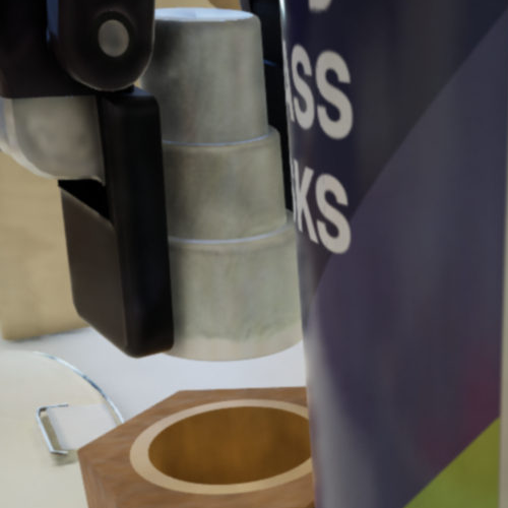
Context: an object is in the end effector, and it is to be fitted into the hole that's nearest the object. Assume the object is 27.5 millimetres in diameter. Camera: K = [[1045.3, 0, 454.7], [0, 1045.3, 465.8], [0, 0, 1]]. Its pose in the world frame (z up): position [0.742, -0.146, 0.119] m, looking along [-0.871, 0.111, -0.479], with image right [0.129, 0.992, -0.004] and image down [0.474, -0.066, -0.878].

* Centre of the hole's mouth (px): x=235, y=442
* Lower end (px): x=224, y=328
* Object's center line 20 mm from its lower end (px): x=216, y=205
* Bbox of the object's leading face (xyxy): [136, 298, 310, 363]
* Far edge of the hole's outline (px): x=231, y=407
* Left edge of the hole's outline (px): x=147, y=452
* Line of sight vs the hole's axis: 63 degrees
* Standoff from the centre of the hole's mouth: 21 mm
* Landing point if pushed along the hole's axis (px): x=238, y=443
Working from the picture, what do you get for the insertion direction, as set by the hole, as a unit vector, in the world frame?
[0.00, 0.00, -1.00]
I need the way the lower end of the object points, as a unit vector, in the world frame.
[-0.02, -0.04, -1.00]
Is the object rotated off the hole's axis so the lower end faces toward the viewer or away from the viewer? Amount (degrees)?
1 degree away
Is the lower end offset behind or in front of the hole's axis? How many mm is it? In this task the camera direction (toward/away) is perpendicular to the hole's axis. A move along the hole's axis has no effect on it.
0 mm
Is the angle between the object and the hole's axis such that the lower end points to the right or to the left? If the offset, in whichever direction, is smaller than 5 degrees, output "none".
none
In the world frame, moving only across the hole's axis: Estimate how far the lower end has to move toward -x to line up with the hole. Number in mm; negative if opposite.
0
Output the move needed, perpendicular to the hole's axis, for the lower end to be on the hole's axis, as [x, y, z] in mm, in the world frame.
[-0.2, -0.5, 0.0]
